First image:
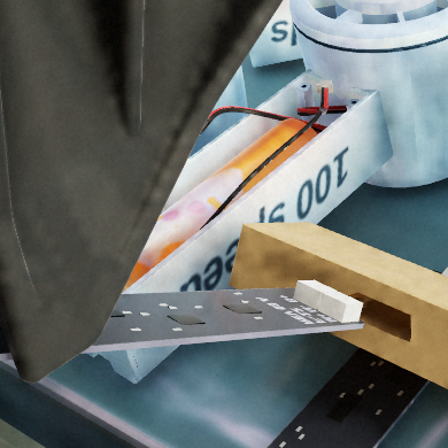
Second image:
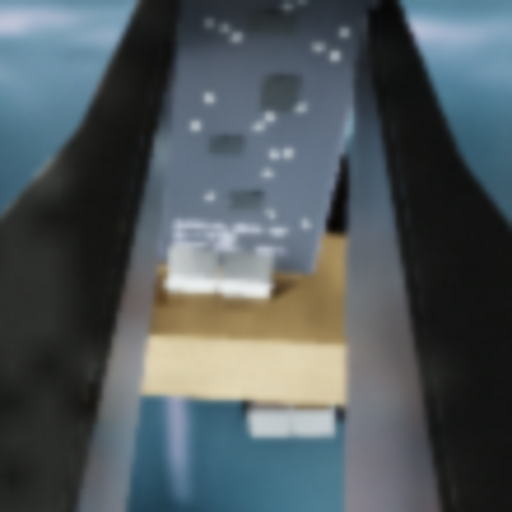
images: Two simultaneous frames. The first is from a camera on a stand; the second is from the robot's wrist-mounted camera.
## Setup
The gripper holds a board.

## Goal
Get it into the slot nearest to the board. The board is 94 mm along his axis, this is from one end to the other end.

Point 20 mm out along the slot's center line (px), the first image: (313, 320)
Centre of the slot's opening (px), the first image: (371, 312)
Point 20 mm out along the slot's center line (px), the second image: (219, 233)
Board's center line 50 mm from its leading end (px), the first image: (128, 308)

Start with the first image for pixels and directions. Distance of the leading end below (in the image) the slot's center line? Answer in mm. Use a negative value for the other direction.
-3.8

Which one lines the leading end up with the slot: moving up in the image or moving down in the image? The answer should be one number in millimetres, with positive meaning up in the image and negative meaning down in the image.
-3.8

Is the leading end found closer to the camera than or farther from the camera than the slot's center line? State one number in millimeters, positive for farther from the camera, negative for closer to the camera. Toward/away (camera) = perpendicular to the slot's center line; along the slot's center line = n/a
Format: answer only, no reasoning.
0.4
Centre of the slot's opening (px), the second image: (224, 288)
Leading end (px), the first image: (330, 298)
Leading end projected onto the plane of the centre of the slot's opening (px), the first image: (367, 294)
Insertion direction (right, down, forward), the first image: [0.62, 0.03, 0.79]
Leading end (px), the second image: (235, 279)
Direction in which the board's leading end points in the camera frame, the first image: [0.67, 0.06, 0.74]
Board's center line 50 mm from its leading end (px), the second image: (259, 122)

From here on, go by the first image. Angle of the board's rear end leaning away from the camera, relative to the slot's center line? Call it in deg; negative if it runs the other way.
4
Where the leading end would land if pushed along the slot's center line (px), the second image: (237, 313)
